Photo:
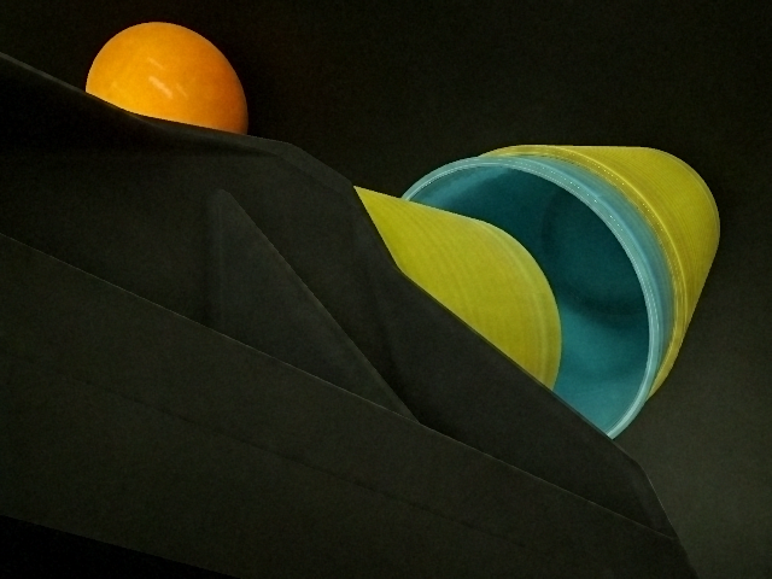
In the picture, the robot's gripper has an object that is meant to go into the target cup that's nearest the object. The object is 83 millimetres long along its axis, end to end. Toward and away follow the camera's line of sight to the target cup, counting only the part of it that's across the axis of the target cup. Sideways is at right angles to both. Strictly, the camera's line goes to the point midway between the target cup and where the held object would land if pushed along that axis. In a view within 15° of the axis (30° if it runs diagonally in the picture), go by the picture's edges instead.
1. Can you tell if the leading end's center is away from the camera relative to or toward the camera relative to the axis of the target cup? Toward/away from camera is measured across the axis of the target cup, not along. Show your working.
Leading end at [459, 332], target cup at [498, 316]
Gap along the axis ≈ 9.6 mm
Pushed straight in, it lands at [479, 319]
Its miss has a component of 17.0 px away from the camera
Scale that way ≈ 3.32 px/mm
Offset = 17.0 / 3.32 = 5.1 mm
Final answer: Away
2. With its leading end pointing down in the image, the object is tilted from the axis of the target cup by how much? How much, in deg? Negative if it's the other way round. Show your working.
Leading end at [459, 332]
10 mm back along its center line: [435, 337]
If it were straight, that would be at [437, 346]
The difference has a component of 9.1 px up in the image
At about 4.37 px/mm, that's 9.1 / 4.37 = 2.1 mm
Its back end leans asin(2.1 / 10) = 12° that way, so its leading end points down in the image
Final answer: 12
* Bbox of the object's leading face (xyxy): [373, 217, 564, 444]
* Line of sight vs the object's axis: 35°
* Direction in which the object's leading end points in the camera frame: [0.64, -0.07, 0.76]
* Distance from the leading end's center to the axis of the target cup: 5.5 mm
